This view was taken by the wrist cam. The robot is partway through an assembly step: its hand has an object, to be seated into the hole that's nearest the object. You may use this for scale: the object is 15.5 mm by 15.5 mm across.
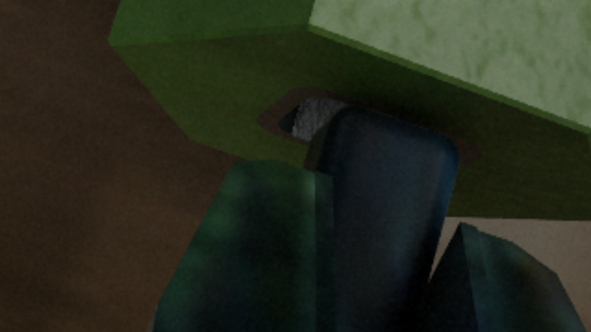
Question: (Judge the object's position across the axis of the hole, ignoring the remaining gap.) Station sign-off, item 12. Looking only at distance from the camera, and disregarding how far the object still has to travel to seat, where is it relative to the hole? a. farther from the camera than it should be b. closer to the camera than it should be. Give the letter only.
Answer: b
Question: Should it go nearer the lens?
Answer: No
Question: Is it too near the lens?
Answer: Yes
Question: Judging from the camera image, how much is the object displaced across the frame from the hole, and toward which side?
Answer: 2 mm toward the right
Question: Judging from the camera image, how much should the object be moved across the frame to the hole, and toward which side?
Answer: 2 mm toward the left
